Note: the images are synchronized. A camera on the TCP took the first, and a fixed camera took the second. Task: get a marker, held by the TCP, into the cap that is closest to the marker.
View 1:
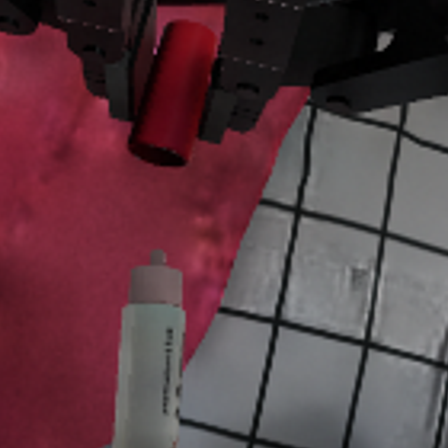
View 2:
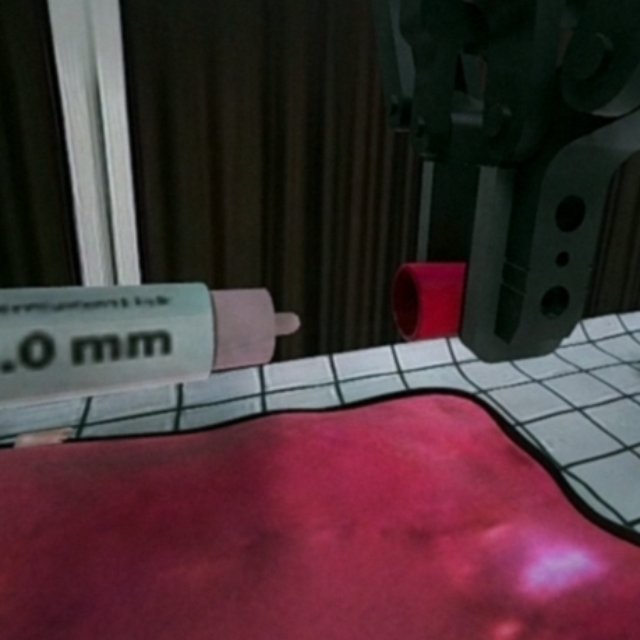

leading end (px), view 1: (158, 248)
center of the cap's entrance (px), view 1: (157, 156)
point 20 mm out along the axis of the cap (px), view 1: (137, 231)
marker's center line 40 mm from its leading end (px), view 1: (147, 412)
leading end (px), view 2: (298, 322)
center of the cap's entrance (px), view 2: (405, 302)
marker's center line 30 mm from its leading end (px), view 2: (90, 340)
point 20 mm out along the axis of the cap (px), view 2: (310, 310)
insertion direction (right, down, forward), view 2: [0.93, -0.04, 0.36]
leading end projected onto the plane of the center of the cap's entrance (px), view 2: (416, 311)
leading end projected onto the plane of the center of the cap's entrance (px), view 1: (180, 161)

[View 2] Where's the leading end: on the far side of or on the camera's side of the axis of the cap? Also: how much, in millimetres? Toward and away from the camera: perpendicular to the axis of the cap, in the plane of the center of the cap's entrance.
camera's side, 5.4 mm

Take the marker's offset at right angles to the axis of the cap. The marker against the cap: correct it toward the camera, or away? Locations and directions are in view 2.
away

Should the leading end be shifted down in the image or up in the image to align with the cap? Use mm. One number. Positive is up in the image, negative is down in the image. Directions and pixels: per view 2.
+2.0

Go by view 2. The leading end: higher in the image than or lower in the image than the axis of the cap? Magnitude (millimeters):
lower, 2.0 mm

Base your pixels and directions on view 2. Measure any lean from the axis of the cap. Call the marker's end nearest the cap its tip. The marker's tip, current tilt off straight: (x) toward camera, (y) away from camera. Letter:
y

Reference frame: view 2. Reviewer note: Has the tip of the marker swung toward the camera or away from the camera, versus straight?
The tip has swung 12° away from the camera.
